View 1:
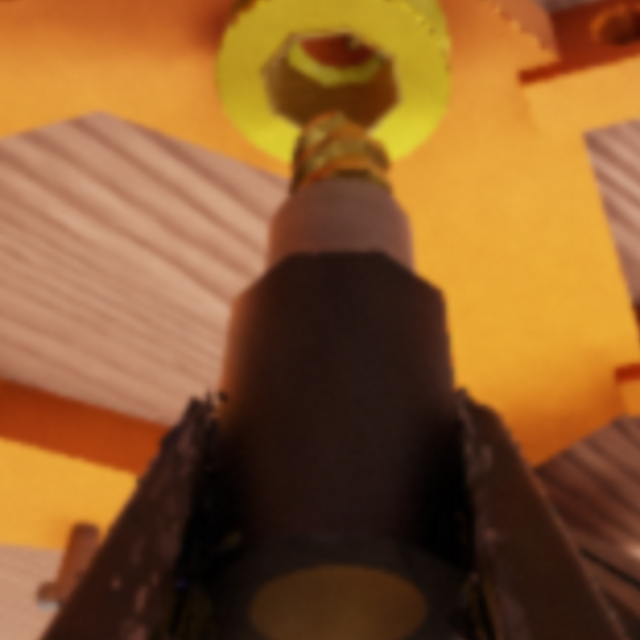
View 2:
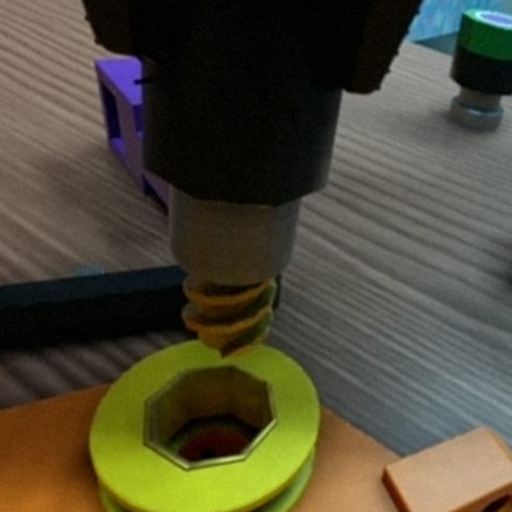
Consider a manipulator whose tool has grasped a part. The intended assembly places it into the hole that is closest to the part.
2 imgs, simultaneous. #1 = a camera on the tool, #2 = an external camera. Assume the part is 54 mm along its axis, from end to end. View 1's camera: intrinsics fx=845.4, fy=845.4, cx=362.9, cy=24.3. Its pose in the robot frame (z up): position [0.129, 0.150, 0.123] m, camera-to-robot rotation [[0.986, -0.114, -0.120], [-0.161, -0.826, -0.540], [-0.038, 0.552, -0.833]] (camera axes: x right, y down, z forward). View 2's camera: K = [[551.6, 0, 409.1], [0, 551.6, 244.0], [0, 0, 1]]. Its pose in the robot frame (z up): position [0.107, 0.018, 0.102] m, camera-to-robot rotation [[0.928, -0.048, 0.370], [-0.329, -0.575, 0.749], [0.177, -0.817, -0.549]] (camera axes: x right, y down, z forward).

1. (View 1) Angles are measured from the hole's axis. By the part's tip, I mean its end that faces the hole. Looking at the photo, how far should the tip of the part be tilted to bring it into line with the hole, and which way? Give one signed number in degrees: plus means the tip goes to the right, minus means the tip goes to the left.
3°
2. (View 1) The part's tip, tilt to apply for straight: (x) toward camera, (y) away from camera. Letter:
x
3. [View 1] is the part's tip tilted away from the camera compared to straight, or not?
yes
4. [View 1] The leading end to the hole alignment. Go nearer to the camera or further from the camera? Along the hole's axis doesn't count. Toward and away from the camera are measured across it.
further
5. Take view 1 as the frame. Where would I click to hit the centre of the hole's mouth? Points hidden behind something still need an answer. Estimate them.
(332, 87)
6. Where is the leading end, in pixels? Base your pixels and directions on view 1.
(340, 144)
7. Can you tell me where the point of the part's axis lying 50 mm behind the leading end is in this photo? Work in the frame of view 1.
(338, 561)
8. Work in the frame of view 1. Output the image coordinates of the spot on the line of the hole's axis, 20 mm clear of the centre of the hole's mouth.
(321, 187)
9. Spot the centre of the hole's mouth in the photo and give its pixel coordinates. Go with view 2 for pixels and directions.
(211, 410)
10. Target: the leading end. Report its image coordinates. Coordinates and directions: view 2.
(227, 333)
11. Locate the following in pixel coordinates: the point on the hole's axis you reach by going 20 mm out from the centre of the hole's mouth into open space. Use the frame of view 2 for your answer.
(208, 316)
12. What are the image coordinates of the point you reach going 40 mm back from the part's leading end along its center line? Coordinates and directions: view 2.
(248, 65)
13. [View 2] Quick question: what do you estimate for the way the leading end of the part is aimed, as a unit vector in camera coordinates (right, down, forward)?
[-0.23, 0.83, 0.50]
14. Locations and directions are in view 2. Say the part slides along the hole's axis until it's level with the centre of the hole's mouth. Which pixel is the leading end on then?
(227, 398)
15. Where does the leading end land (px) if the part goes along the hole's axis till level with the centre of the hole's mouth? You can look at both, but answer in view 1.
(347, 75)
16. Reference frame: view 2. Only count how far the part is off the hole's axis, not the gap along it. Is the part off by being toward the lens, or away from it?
Away from the lens, 2.0 mm.
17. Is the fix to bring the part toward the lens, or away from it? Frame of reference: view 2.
Toward the lens, 2.0 mm.
